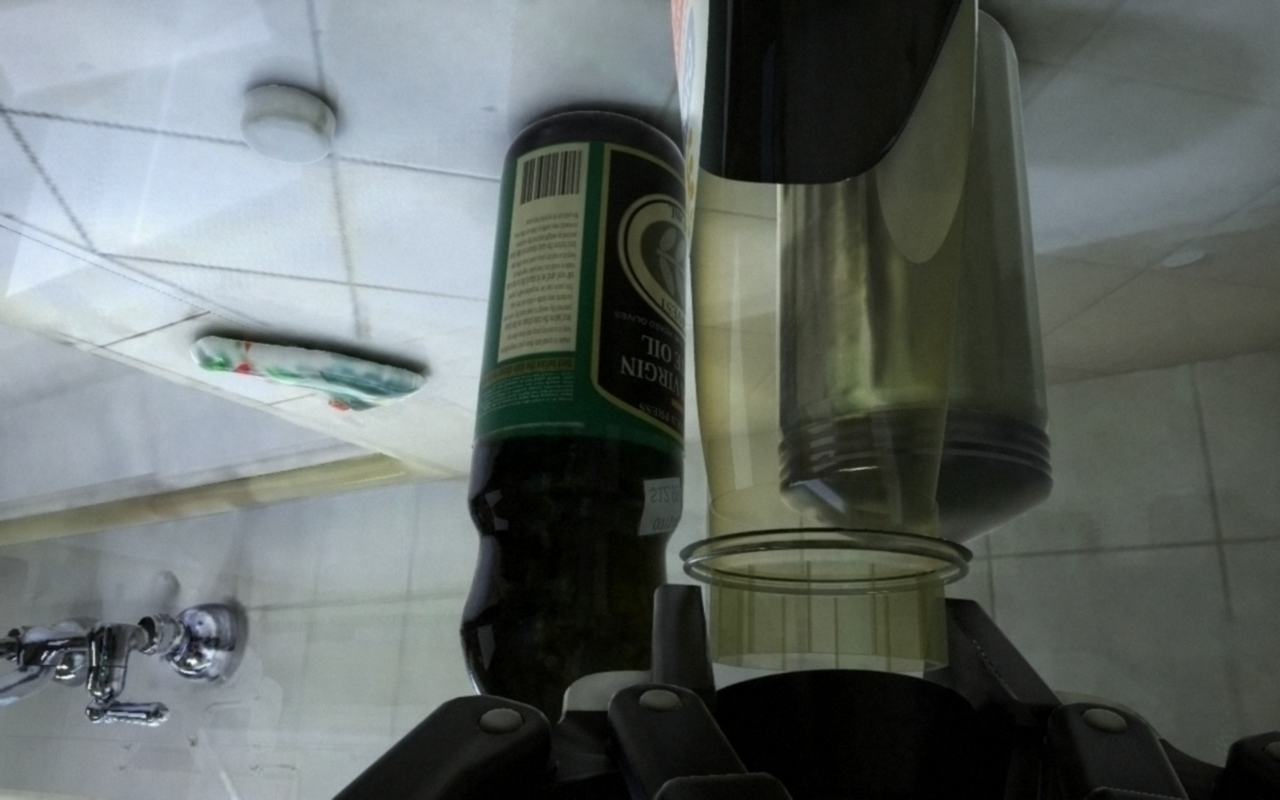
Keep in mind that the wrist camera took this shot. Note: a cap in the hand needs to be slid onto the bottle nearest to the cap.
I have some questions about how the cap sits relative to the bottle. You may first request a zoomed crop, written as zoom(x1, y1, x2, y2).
zoom(590, 410, 980, 800)
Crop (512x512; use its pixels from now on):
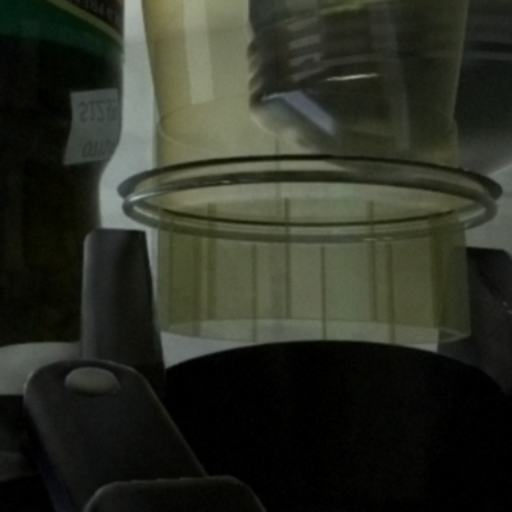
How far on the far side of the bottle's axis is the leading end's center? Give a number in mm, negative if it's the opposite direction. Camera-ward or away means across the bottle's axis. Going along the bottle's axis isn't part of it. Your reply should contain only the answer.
0
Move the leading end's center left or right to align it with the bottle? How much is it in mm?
0 mm
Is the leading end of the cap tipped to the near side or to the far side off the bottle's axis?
far side
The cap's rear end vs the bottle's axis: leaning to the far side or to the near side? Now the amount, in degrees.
near side, 17°
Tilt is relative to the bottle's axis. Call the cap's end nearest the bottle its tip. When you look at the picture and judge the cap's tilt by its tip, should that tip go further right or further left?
The tip should go further right.
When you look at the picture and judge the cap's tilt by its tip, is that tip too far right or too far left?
The tip is too far left.
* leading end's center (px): (312, 407)
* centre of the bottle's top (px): (308, 333)
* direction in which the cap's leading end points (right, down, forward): [0.03, -0.81, 0.59]
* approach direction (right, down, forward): [0.04, -0.94, 0.33]
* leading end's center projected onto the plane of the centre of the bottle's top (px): (310, 333)
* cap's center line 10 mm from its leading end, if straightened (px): (314, 504)
